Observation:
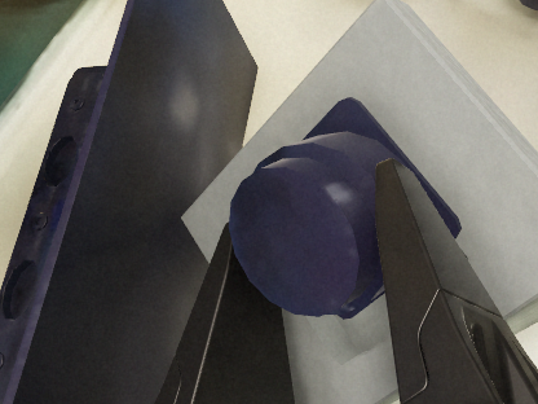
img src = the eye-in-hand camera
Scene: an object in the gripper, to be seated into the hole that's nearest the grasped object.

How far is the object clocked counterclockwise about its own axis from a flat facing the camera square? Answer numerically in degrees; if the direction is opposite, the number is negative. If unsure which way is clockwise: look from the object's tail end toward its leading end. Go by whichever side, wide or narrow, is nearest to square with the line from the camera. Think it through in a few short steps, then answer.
Across its leading end, its midline runs from (298, 147) to (403, 278)
Square to the camera, that would run from (310, 137) to (389, 286)
So it's rolled about 12° counterclockwise
Answer: +12
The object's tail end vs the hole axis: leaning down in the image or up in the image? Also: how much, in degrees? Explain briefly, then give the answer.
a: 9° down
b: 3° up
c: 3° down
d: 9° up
Leading end at (349, 211)
20 mm back along its center line: (310, 231)
If it were straight, that would be at (306, 219)
The difference has a component of 13.3 px down in the image
At about 4.42 px/mm, that's 13.3 / 4.42 = 3.0 mm
Its tail end leans asin(3.0 / 20) = 9° that way, so its leading end points up in the image
Answer: a
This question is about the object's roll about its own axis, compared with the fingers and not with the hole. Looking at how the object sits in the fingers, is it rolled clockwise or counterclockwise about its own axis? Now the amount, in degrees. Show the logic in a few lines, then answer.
Across its leading end, its midline runs from (298, 147) to (403, 278)
Square in the fingers, that would run from (318, 133) to (380, 289)
So it's rolled about 20° counterclockwise
Answer: counterclockwise, 20°
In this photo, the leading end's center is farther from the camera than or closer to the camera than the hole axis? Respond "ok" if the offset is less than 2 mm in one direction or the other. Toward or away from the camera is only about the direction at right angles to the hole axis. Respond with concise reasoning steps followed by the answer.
Leading end at (349, 211), hole at (349, 247)
Gap along the axis ≈ 4.8 mm
Pushed straight in, it lands at (358, 210)
Its miss has a component of 16.7 px closer to the camera
Scale that way ≈ 3.32 px/mm
Offset = 16.7 / 3.32 = 5.0 mm
Answer: closer
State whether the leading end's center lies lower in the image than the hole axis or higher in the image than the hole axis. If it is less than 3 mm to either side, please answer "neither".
higher
